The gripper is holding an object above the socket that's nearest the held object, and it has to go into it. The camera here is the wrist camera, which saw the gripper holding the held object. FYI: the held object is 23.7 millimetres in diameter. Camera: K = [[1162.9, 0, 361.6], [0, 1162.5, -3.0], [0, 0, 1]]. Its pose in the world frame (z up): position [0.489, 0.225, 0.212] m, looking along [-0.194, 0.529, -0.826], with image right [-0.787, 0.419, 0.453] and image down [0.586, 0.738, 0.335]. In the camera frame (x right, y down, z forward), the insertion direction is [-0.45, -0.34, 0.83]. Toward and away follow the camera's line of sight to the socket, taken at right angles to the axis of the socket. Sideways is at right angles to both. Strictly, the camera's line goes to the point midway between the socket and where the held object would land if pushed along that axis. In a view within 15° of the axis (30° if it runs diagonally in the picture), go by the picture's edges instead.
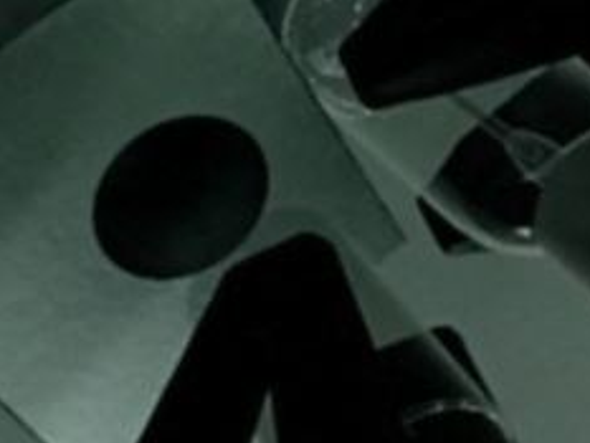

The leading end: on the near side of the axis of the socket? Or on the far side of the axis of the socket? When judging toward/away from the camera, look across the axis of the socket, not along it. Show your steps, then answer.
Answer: Leading end at [273, 289], socket at [183, 199]
Gap along the axis ≈ 24.2 mm
Pushed straight in, it lands at [209, 200]
Its miss has a component of 16.3 px to the far side
Scale that way ≈ 5.49 px/mm
Offset = 16.3 / 5.49 = 3.0 mm
=> Far side

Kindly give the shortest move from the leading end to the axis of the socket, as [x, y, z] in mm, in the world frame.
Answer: [2.9, -3.1, 0.0]

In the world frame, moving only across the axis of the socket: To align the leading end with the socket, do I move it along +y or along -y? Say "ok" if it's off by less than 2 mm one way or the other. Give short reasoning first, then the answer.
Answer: Move right ≈ -3.0 mm, along [-1.00, 0.03, 0.00]
Move to the far side ≈ -3.0 mm, along [0.03, 1.00, 0.00]
y: -3.0 × 0.03 + -3.0 × 1.0 = -3.1 mm
=> -y

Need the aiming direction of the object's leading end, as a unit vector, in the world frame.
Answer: [0.00, 0.02, -1.00]

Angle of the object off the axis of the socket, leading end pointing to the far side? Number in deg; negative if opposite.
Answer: 1

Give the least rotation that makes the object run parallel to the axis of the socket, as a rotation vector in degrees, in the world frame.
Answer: [-1, 0, 0]

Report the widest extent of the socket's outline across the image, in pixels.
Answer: 189 px

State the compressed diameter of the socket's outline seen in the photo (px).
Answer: 150 px

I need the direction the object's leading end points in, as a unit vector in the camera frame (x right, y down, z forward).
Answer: [-0.45, -0.32, 0.84]

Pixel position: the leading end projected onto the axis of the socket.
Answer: [244, 288]
